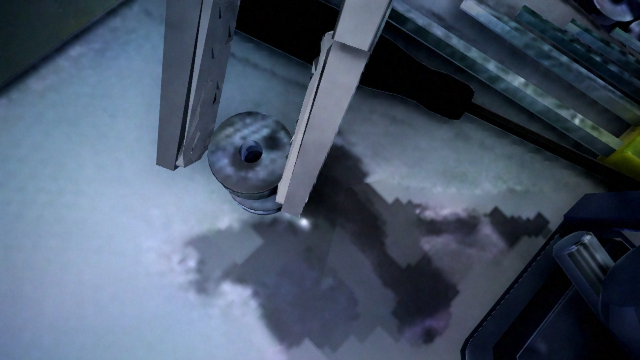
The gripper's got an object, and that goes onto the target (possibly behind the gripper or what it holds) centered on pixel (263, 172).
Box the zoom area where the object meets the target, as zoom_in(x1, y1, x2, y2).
zoom_in(170, 100, 320, 250)
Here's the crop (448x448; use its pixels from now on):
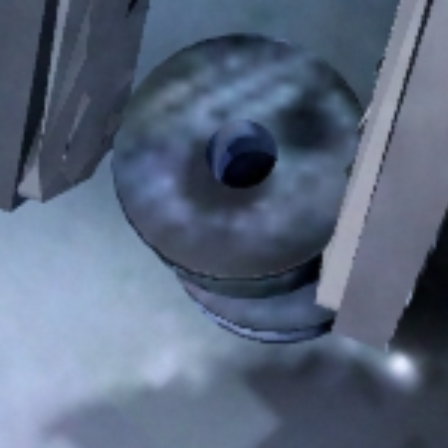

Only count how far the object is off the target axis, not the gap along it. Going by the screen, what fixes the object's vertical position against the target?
Bring it lower

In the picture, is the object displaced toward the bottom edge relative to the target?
No

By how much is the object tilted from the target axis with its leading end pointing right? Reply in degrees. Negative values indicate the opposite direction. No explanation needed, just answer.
4

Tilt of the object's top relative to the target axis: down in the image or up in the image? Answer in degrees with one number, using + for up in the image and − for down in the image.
1

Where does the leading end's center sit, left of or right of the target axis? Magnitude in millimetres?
Left, 2.3 mm

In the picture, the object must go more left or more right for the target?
More right
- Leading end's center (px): (254, 181)
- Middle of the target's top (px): (279, 217)
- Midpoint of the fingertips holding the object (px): (209, 222)
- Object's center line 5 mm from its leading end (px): (247, 166)
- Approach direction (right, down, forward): [-0.10, 0.20, 0.97]
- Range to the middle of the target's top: 11.8 cm
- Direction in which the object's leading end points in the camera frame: [-0.04, 0.22, 0.98]

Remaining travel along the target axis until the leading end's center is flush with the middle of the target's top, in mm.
Unclear from nearly end-on: roughly 0 to 10 mm. A side view would settle it.
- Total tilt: 4 degrees
